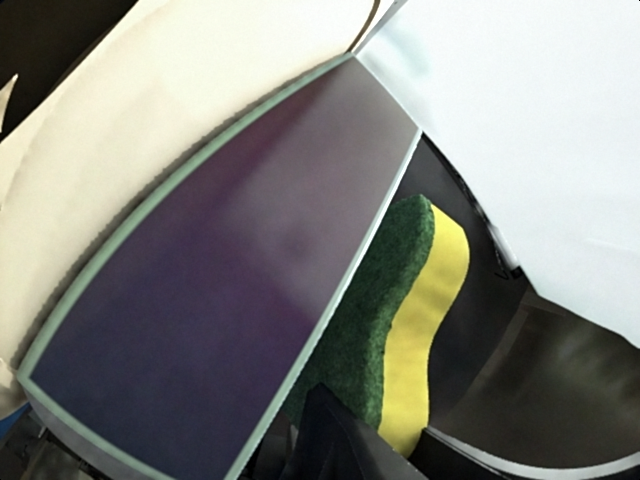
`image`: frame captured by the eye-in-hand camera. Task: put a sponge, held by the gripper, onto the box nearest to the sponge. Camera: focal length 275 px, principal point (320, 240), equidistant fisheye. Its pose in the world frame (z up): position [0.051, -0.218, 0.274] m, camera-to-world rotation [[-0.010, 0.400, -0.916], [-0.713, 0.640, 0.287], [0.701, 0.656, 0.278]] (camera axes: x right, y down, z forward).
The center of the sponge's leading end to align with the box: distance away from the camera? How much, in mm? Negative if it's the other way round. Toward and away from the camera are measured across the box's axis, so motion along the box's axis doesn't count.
-18.8
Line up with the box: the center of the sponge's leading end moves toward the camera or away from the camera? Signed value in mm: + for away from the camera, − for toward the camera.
-18.8
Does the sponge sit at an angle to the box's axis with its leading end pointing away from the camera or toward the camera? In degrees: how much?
away, 1.8°
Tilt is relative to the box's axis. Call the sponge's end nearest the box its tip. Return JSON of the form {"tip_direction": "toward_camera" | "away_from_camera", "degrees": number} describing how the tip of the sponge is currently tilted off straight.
{"tip_direction": "away_from_camera", "degrees": 1.8}
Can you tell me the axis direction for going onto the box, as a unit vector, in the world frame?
[0.00, 0.00, -1.00]
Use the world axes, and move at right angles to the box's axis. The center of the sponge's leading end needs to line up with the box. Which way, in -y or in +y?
-y
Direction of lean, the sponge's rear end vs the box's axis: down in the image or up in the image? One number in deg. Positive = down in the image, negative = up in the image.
-15.2
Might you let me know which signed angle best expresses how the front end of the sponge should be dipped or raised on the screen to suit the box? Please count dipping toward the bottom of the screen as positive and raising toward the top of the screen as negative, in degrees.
-15.2°
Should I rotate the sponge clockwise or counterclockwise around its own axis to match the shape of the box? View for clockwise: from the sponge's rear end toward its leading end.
clockwise
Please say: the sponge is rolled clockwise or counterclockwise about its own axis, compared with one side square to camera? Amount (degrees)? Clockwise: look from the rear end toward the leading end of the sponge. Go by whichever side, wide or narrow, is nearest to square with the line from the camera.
clockwise, 7.8°
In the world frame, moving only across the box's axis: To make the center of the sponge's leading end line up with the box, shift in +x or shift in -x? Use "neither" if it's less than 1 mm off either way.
+x
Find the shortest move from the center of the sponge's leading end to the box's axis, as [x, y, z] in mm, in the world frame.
[15.1, -11.7, 0.0]
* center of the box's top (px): (300, 272)
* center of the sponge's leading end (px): (337, 317)
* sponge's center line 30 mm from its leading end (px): (391, 337)
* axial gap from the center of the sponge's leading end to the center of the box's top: 30.2 mm
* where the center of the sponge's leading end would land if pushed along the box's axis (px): (281, 270)
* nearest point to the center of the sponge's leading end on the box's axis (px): (364, 326)
